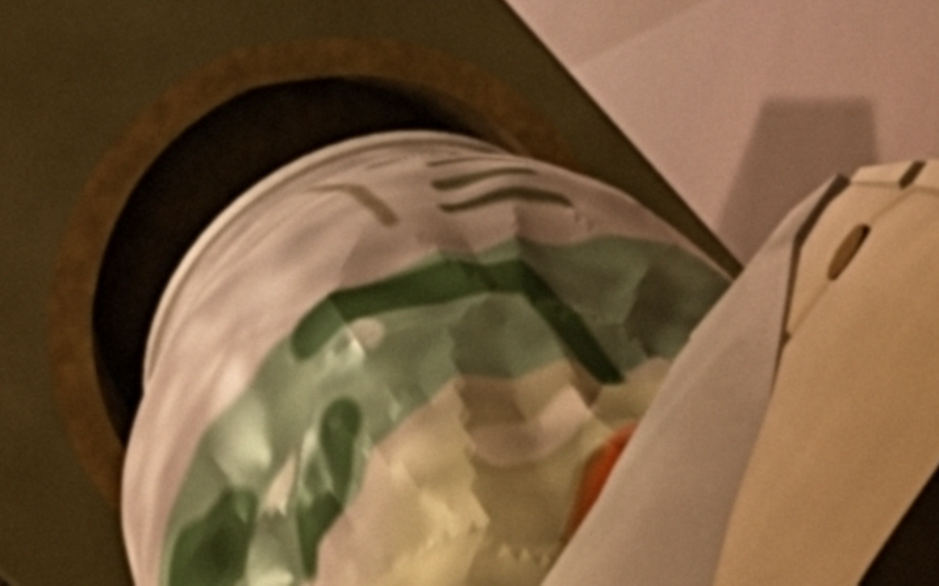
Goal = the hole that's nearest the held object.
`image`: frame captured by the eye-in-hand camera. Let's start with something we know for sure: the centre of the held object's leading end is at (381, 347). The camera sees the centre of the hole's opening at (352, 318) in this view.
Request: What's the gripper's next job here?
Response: Tilt the held object's back end 7° left and 20° up in the image, pivoting on its leading end. Then guide it straight in.
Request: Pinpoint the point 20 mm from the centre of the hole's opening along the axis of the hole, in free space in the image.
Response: (387, 350)
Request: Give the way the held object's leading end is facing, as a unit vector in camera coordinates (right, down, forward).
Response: [-0.37, -0.39, 0.84]
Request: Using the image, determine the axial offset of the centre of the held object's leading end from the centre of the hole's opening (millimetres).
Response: 18.8 mm
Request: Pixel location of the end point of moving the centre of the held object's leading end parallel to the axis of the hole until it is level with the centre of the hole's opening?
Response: (348, 318)
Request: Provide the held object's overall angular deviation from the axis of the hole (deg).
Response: 21°
